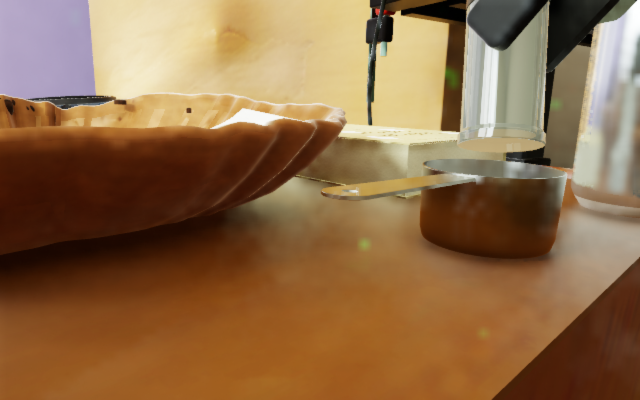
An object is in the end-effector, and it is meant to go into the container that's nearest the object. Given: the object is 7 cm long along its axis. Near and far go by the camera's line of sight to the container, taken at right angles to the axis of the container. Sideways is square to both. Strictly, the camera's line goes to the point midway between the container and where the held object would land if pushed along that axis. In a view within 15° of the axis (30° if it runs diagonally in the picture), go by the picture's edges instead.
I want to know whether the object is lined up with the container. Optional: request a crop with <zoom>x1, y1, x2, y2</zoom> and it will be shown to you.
<zoom>350, 0, 610, 260</zoom>
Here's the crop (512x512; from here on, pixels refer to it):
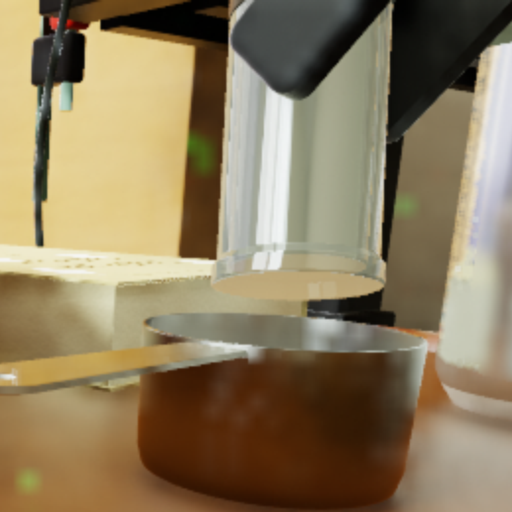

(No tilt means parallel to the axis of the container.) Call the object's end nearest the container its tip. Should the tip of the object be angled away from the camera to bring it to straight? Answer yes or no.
yes

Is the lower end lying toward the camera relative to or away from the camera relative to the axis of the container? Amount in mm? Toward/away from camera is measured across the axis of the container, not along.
Hard to tell from this view: probably between 5 mm toward and 9 mm away. A closer look or another angle would help.

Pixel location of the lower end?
(294, 286)

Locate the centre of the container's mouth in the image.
(277, 329)

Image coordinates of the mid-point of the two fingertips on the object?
(308, 98)

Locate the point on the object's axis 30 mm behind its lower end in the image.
(302, 142)

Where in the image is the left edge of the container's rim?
(147, 320)

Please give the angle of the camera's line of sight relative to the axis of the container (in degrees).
83 degrees

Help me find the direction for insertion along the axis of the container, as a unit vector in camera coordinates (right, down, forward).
[-0.03, 0.98, 0.22]

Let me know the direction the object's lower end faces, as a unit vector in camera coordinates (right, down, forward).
[-0.07, 1.00, -0.05]

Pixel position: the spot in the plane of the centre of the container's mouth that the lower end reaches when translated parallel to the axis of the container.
(290, 328)

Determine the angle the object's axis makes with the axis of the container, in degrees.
15 degrees
